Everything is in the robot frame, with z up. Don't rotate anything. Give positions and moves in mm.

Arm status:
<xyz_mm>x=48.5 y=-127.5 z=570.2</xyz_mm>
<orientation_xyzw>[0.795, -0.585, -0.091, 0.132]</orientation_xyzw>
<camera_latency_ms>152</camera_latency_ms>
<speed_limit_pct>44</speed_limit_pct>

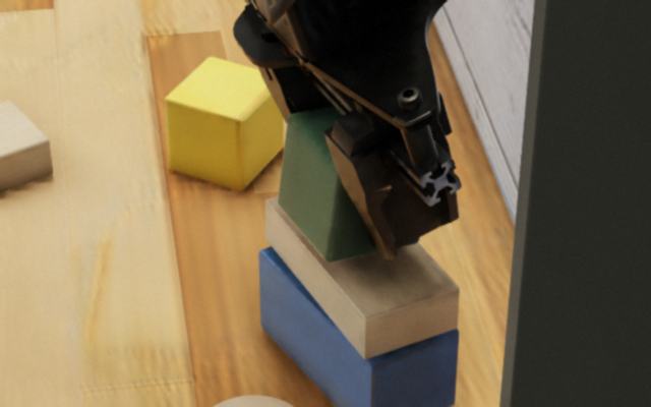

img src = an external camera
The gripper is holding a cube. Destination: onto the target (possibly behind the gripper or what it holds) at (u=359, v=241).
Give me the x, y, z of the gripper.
x=48.5 y=-127.5 z=570.2

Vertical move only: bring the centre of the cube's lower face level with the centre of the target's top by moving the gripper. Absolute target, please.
x=48.5 y=-127.5 z=563.4
